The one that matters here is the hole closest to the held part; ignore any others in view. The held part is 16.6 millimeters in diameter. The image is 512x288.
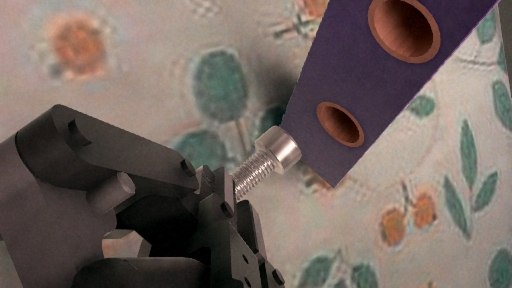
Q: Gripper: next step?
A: Tilt the held part's tail end 4° right and 6° closer to the camera, pivoting on its leading end. Shift the held part 11 mm right and 13 mm farther from the camera. Then guide it straight in.
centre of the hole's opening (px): (339, 124)
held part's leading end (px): (287, 141)
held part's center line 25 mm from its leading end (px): (239, 182)
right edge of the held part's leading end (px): (301, 157)
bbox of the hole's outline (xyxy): [320, 106, 359, 142]
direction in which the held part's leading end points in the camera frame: [0.74, -0.62, 0.27]
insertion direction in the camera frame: [0.67, -0.65, 0.37]
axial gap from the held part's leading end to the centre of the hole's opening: 29 mm
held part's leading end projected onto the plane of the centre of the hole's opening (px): (332, 96)
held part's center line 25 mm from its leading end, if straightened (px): (244, 184)
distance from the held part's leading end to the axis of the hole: 17 mm
